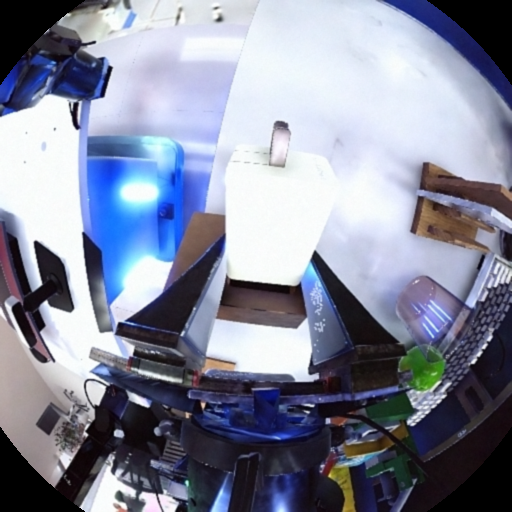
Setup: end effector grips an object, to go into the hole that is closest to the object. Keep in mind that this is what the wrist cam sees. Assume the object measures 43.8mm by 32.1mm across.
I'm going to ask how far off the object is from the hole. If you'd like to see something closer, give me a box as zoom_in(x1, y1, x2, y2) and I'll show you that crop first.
zoom_in(120, 60, 380, 320)
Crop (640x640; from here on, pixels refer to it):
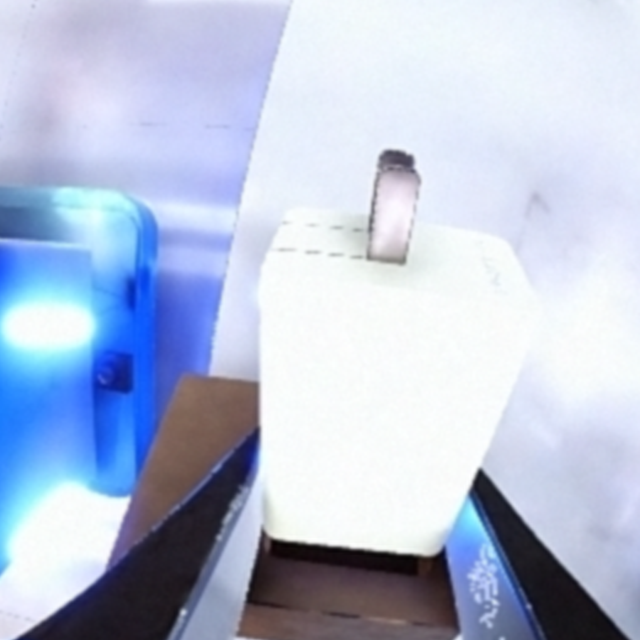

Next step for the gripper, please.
Tilt the object's tail end 5° nearer to the camera, pivoting on its leading end. Shift the object 2.1 mm further from the camera. Then push it straight in.

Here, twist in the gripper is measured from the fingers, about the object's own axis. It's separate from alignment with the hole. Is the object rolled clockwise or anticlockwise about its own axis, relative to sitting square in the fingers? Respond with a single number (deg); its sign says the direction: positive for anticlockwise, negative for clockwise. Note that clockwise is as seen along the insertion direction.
-1

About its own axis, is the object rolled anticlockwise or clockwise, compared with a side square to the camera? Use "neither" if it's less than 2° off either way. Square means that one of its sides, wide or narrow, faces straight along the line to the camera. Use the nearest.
Anticlockwise
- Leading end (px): (356, 495)
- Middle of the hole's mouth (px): (352, 514)
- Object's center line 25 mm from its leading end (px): (370, 422)
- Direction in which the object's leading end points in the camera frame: [-0.09, 0.65, 0.75]
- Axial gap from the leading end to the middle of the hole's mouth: 11.6 mm
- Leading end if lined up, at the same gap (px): (357, 489)
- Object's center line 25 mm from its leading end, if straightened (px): (370, 429)
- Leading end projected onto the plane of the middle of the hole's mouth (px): (350, 520)
